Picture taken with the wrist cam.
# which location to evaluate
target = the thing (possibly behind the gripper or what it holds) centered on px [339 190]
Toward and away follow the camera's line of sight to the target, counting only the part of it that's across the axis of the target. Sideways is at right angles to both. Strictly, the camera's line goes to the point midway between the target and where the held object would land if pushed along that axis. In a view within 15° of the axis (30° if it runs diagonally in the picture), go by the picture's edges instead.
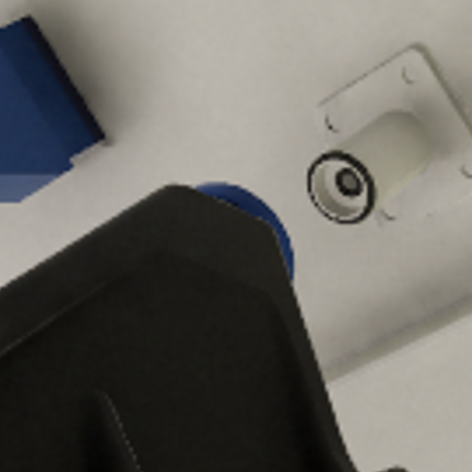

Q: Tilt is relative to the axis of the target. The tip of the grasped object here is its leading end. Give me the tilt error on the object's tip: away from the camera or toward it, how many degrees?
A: Away from the camera, 5°
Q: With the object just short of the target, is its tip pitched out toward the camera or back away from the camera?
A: Back away from the camera
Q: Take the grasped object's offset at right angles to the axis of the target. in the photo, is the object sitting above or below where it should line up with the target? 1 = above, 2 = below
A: 1
